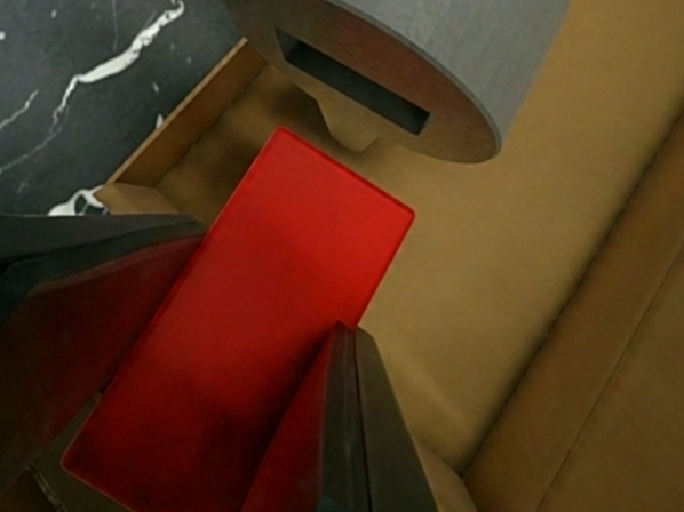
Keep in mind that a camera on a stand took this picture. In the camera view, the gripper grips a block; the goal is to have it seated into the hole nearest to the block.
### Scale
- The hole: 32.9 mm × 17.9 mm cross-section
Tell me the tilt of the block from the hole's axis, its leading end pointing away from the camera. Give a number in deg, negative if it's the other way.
-1

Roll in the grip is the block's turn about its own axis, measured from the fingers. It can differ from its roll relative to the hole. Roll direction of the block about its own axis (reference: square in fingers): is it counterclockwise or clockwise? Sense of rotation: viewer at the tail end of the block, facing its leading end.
clockwise

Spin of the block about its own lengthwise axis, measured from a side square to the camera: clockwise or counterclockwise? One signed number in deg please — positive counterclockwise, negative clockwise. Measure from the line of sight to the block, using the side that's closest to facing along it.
-8

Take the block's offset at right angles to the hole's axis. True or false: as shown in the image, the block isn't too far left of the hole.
True

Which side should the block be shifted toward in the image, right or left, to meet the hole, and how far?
Left, 7 mm

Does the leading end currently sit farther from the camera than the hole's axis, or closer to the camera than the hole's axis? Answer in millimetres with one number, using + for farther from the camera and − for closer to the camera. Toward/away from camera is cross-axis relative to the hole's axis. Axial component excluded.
2

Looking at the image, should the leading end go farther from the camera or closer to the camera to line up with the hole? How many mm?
closer, 2 mm

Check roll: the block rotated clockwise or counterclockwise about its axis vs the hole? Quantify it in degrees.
clockwise, 11°

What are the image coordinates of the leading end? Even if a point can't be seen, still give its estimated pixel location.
[343, 167]

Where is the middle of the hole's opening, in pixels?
[350, 84]

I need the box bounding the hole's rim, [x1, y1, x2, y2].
[272, 24, 436, 136]

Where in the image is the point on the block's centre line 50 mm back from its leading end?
[186, 430]

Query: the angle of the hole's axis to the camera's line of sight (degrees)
74°

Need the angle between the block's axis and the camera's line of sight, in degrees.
85°

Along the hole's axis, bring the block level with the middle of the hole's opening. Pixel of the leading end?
[379, 106]
